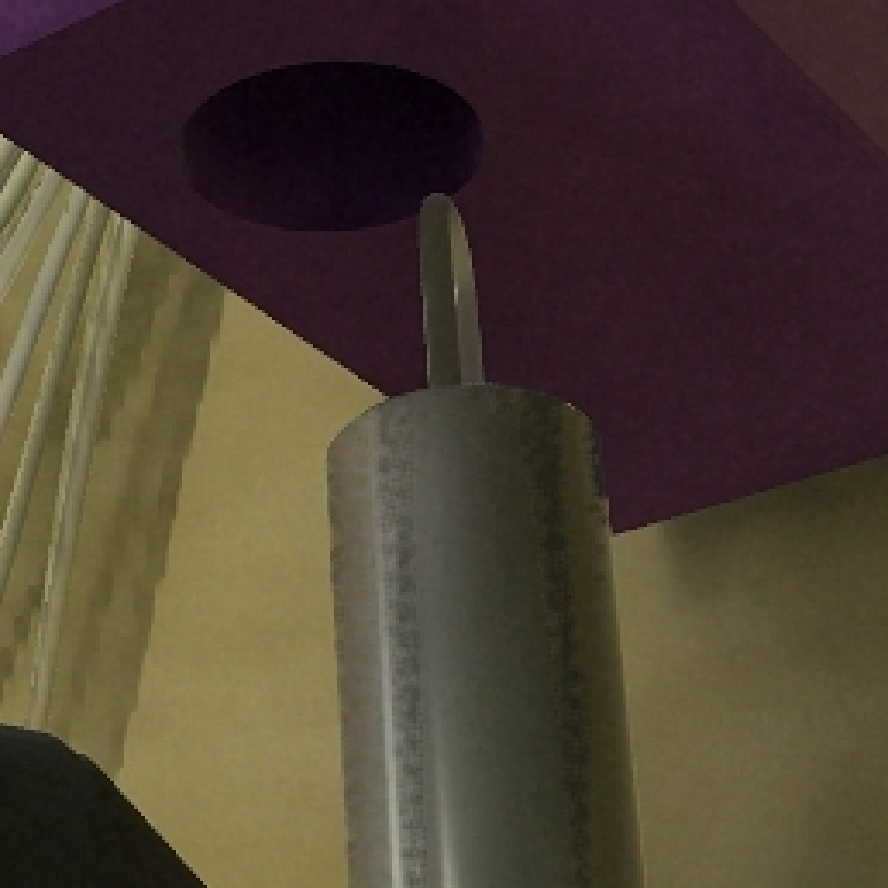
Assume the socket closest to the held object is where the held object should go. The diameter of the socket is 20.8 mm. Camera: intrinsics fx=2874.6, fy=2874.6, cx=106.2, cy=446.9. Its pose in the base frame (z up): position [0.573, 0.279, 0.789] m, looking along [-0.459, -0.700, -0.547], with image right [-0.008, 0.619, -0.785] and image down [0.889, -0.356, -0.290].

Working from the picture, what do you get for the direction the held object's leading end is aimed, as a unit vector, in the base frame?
[-1.00, -0.02, 0.01]
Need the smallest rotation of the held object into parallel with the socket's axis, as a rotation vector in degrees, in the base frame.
[0, 0, -1]
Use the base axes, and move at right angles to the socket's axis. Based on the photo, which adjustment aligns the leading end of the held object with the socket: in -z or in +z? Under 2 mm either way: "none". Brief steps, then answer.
Move right ≈ -7.4 mm, along [0.00, 0.70, -0.71]
Move away from the camera ≈ -3.5 mm, along [0.00, -0.71, -0.70]
z: -7.4 × -0.71 + -3.5 × -0.7 = 7.7 mm
Answer: +z
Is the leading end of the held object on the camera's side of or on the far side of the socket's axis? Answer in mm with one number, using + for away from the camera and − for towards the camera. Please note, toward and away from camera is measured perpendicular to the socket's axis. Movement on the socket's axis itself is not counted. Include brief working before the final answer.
Leading end at [443, 205], socket at [330, 150]
Gap along the axis ≈ 2.6 mm
Pushed straight in, it lands at [441, 173]
Its miss has a component of 28.4 px away from the camera
Scale that way ≈ 8.03 px/mm
Offset = 28.4 / 8.03 = 3.5 mm
Answer: 3.5
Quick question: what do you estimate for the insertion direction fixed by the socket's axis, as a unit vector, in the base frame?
[-1.00, 0.00, 0.00]
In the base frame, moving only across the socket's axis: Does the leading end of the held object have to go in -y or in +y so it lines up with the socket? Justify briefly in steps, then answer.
Move right ≈ -7.4 mm, along [0.00, 0.70, -0.71]
Move away from the camera ≈ -3.5 mm, along [0.00, -0.71, -0.70]
y: -7.4 × 0.7 + -3.5 × -0.71 = -2.7 mm
Answer: -y
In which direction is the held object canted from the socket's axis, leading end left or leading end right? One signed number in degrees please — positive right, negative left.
-1
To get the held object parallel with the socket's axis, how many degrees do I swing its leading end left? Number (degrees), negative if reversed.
-1
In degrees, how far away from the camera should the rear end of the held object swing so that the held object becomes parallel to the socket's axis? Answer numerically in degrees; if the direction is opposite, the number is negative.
1
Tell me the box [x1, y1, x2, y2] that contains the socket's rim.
[177, 61, 485, 231]
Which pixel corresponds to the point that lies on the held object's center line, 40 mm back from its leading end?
[486, 756]
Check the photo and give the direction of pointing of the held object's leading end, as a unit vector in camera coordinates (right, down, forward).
[-0.01, -0.88, 0.47]
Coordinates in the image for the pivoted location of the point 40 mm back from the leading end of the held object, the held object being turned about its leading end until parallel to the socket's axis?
[473, 759]
